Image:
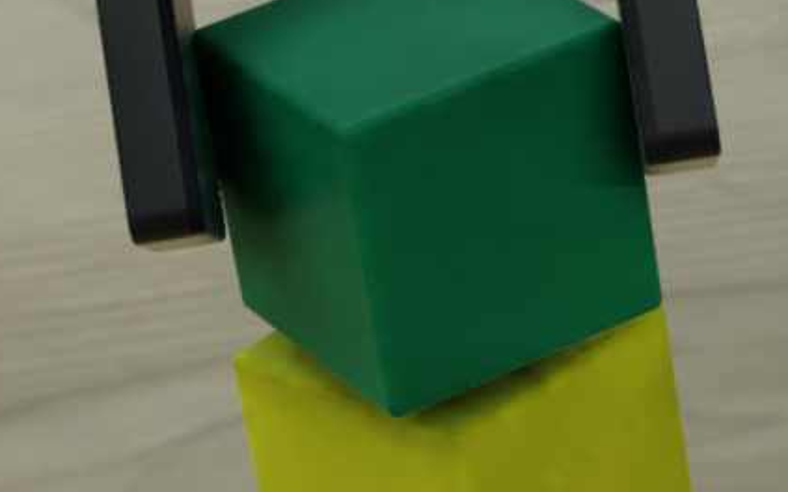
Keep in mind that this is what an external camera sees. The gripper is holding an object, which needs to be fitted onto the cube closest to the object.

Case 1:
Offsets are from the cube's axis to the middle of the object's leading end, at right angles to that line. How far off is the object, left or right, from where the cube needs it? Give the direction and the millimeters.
0.7 mm right
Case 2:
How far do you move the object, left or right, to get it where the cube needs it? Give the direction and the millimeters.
0.7 mm left
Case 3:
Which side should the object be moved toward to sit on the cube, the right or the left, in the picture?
left
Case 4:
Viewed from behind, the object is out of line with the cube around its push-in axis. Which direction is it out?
Clockwise
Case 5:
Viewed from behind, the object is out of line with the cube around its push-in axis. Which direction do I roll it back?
Counterclockwise
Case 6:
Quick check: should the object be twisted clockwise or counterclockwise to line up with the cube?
counterclockwise
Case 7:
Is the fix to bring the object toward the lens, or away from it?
Away from the lens, 1.6 mm.
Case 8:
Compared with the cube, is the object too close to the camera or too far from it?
Too close
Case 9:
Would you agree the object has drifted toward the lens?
Yes
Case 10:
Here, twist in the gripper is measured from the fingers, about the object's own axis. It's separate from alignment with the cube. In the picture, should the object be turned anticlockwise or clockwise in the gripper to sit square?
clockwise
